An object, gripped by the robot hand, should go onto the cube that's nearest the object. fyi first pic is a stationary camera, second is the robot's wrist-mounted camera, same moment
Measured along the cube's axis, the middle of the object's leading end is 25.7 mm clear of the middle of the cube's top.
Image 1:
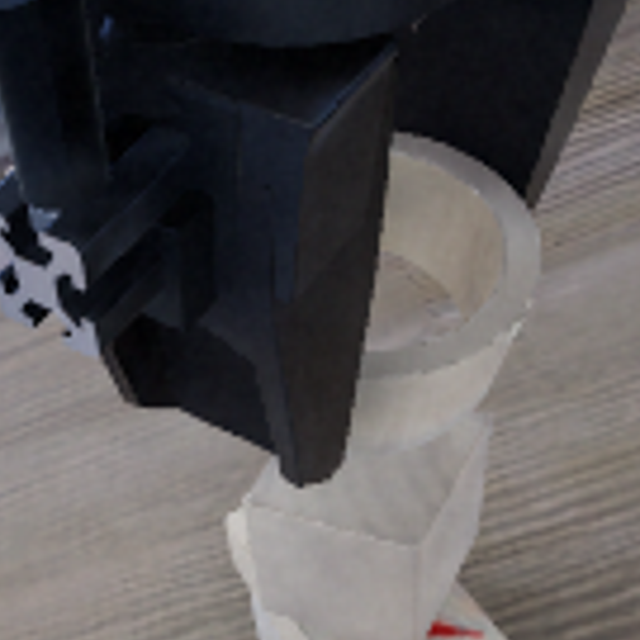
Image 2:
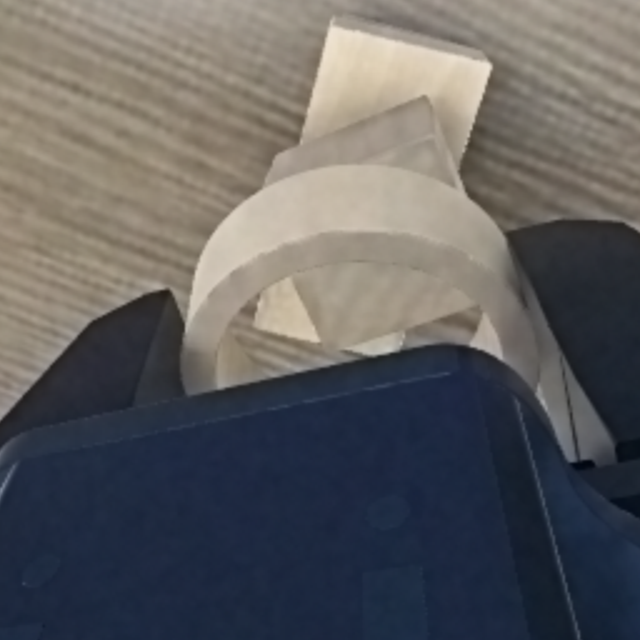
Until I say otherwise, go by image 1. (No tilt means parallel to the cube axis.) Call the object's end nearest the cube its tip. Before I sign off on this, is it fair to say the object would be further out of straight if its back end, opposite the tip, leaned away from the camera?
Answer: No
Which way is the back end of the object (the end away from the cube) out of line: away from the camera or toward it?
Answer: Toward it
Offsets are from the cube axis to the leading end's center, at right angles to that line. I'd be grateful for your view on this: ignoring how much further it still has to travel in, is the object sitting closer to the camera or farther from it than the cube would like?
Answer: closer
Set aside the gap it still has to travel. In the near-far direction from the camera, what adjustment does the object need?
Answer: Move it farther from the camera.
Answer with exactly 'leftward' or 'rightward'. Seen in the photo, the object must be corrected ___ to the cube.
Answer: rightward
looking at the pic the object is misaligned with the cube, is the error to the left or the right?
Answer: to the left
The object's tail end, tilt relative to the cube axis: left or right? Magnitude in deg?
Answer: Right, 11°
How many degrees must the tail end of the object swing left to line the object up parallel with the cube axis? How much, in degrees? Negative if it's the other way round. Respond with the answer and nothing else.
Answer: +11
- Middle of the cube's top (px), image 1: (365, 457)
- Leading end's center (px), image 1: (337, 333)
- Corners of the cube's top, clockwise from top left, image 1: (319, 375), (495, 411), (420, 555), (239, 502)
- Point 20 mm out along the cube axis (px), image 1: (364, 358)
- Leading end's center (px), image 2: (353, 304)
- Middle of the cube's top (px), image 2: (377, 251)
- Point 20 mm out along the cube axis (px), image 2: (378, 300)
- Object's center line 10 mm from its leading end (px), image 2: (356, 352)
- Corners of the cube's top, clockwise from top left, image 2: (253, 202), (439, 129), (501, 300), (323, 360)
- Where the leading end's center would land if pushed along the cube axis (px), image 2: (357, 241)
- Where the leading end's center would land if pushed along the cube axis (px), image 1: (342, 464)
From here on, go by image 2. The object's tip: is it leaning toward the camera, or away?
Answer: toward
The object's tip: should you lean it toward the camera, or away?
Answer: away
